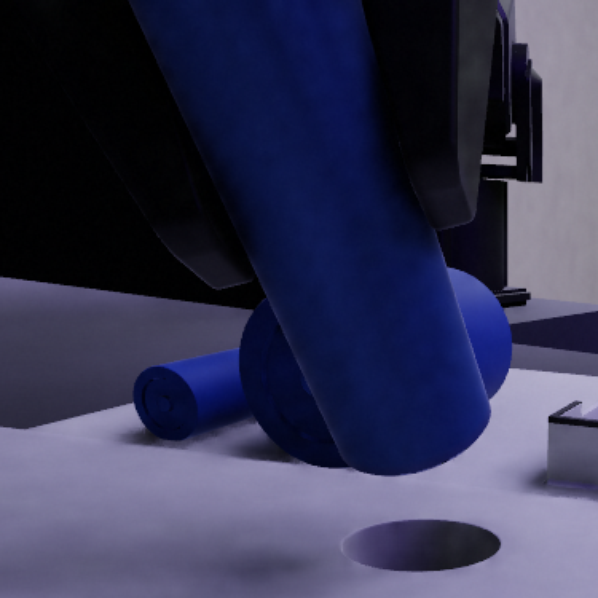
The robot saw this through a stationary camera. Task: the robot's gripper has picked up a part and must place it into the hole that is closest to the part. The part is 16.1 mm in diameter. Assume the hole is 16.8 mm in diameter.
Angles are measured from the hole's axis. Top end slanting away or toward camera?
toward

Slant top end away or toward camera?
away

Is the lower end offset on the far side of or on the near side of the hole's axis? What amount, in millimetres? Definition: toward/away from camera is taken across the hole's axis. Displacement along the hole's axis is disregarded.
0 mm
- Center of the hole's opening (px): (422, 542)
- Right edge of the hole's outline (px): (500, 541)
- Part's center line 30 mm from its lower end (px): (299, 128)
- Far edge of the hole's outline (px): (421, 518)
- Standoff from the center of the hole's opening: 12 mm
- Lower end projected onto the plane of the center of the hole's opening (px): (420, 543)
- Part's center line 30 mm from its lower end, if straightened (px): (404, 104)
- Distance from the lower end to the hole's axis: 0 mm
